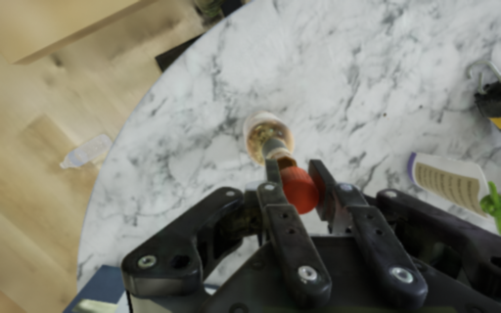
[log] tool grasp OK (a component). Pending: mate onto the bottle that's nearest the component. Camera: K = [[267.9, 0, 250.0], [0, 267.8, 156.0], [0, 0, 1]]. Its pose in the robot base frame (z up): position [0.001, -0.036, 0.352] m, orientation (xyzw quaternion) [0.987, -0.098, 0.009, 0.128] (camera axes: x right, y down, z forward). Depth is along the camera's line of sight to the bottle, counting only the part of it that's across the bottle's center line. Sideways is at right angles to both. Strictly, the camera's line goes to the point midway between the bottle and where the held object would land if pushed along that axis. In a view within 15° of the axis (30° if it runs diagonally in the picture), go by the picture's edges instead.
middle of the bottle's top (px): (284, 169)
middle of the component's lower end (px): (292, 183)
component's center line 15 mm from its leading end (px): (297, 195)
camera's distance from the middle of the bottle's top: 18.5 cm
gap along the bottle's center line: 19 mm
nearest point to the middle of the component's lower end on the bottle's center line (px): (289, 178)
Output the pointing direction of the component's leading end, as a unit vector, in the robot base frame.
[0.04, 0.13, -0.99]
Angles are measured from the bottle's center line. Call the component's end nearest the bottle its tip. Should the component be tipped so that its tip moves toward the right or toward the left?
Its tip should move toward the left.
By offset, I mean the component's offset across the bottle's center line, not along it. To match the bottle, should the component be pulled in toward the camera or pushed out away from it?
Pulled in
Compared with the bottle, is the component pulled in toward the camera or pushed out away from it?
Pushed out
